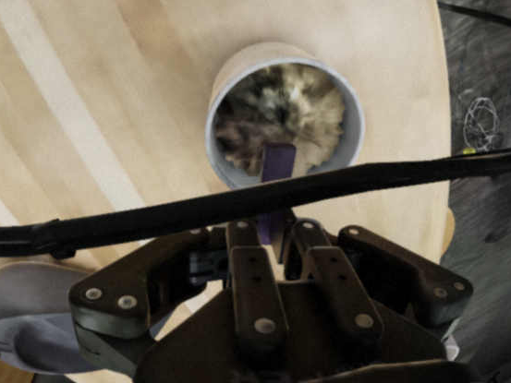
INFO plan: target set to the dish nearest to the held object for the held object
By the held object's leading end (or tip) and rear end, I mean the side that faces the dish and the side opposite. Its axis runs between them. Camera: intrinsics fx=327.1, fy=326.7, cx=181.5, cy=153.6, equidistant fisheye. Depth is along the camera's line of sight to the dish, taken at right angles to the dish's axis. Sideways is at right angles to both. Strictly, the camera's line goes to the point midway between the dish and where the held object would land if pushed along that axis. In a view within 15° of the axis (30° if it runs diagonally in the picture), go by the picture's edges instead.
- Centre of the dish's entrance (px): (288, 139)
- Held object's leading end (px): (270, 193)
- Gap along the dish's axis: 12.7 mm
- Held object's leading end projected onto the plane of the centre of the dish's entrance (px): (267, 179)

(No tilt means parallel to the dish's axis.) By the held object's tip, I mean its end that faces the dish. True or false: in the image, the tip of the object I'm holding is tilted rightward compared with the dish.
False

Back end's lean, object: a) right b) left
a

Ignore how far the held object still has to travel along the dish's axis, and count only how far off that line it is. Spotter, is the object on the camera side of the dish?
No

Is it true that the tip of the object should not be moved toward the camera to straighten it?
No

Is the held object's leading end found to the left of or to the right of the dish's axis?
Left

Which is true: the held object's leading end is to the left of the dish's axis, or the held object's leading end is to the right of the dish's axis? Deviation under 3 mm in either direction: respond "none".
Left
